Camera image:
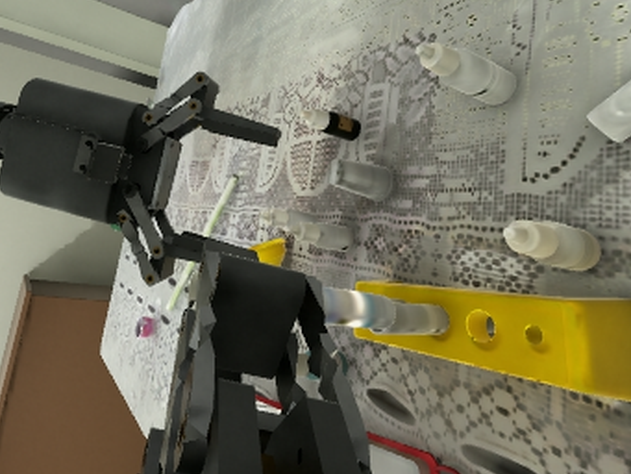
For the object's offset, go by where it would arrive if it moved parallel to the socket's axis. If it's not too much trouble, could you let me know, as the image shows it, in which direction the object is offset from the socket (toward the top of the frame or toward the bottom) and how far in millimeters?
Toward the top of the frame, 2.8 mm
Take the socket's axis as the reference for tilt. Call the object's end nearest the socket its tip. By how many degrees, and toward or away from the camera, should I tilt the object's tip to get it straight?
9 degrees, away from the camera.
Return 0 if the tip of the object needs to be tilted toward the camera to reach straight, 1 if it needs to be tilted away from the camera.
1
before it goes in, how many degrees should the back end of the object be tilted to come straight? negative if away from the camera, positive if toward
+9°
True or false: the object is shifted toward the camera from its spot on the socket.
False
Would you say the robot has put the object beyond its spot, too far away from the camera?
Yes
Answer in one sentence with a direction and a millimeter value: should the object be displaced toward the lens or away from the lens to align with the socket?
It should be displaced 3.0 mm toward the lens.
